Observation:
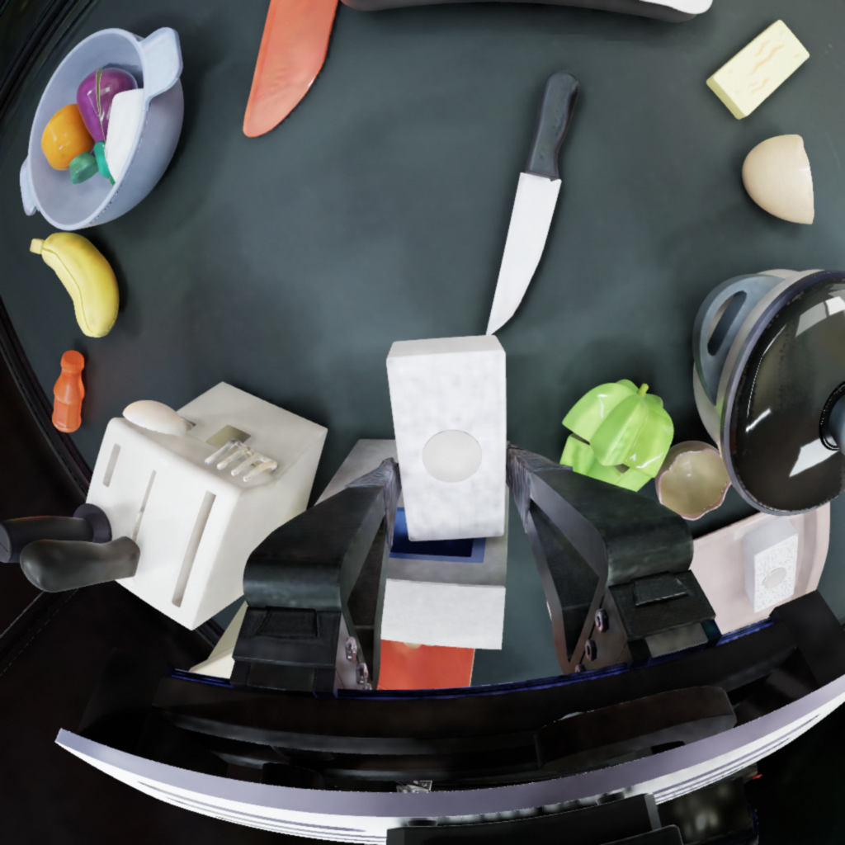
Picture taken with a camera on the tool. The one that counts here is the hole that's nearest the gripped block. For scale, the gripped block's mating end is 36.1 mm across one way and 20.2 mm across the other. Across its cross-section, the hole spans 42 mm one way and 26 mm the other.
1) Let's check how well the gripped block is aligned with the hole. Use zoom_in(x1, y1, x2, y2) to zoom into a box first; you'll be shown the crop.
zoom_in(270, 280, 590, 600)
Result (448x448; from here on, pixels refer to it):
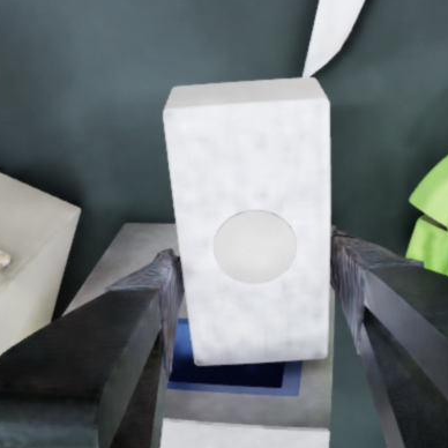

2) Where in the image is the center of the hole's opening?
(212, 353)

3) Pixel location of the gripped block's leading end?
(260, 340)

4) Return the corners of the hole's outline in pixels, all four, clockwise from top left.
(153, 322), (289, 328), (281, 388), (128, 377)

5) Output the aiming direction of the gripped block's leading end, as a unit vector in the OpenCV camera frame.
[0.08, 0.90, 0.42]

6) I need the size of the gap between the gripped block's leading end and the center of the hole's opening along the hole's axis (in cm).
0.22

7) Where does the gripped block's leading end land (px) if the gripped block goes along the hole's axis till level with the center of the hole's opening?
(260, 346)

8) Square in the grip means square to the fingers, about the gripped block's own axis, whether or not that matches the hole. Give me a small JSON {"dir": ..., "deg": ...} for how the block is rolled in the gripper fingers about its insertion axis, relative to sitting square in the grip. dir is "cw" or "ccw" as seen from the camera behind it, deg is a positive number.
{"dir": "cw", "deg": 2}

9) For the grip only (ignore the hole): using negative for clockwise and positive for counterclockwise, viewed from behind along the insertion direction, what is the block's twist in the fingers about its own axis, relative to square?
-2°

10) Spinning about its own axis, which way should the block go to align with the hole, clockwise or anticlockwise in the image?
It should go clockwise.

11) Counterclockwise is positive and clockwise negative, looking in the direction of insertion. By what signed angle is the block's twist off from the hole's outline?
+9°

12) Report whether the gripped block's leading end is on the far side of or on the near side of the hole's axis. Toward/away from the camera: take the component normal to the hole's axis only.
far side

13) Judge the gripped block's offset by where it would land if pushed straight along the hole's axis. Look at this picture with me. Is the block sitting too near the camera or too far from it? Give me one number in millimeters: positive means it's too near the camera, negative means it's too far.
-1.2 mm

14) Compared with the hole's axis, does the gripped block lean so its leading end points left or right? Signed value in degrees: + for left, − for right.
0

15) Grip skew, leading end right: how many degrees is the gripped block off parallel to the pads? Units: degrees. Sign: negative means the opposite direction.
+1

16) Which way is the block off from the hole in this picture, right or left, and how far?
Right, 13.9 mm
